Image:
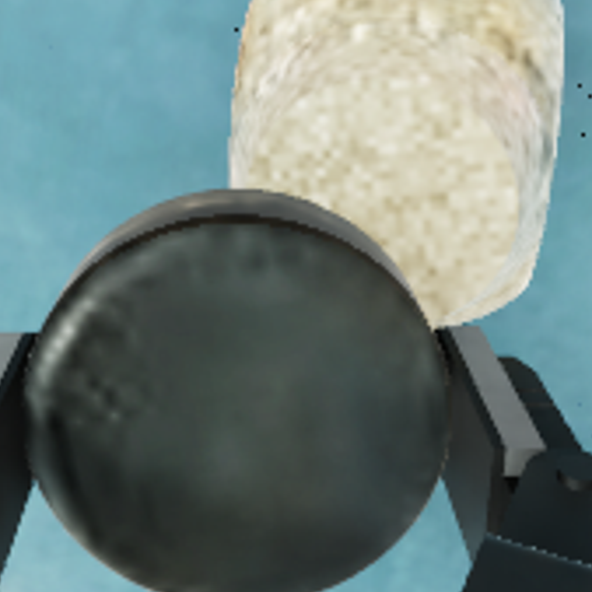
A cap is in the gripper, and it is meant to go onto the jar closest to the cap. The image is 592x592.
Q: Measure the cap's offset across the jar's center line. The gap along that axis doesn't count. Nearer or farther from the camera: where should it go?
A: nearer

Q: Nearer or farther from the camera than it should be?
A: farther

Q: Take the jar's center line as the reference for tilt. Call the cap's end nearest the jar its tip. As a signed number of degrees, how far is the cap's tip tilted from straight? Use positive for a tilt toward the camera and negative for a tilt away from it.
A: -11°

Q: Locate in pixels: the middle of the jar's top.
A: (378, 211)

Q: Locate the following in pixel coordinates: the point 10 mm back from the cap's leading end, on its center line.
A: (237, 401)

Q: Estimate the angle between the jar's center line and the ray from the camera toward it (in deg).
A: 23

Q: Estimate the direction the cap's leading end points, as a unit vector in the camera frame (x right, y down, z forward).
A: [0.00, -0.28, 0.96]

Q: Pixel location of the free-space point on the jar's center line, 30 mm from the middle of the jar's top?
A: (364, 278)

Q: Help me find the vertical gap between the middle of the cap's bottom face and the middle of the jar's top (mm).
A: 41.1

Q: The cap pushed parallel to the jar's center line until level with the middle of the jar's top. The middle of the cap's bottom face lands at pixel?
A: (279, 268)

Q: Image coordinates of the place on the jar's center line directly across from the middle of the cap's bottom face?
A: (357, 310)
